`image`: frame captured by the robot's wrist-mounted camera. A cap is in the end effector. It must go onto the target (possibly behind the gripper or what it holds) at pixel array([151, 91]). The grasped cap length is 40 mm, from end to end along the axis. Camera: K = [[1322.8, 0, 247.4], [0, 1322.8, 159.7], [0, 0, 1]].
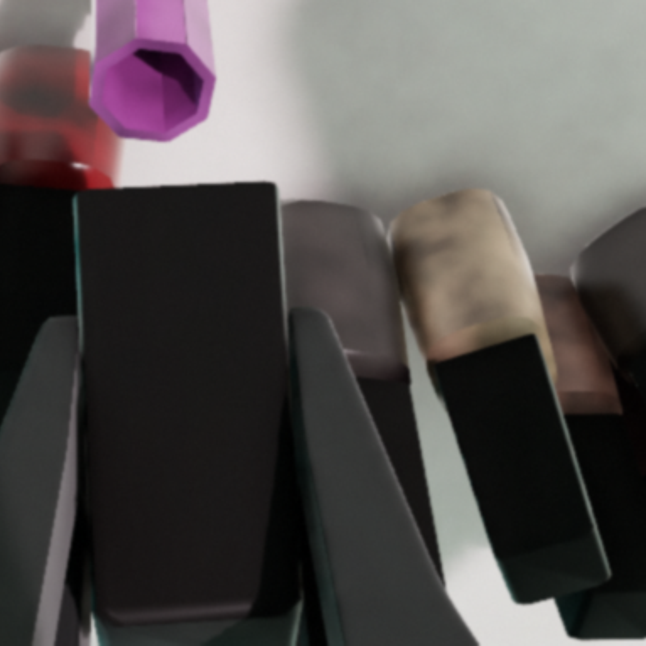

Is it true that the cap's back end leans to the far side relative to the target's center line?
Yes
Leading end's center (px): (178, 242)
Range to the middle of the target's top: 15.5 cm
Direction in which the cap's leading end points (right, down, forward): [-0.08, -0.80, 0.60]
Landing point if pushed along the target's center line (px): (168, 88)
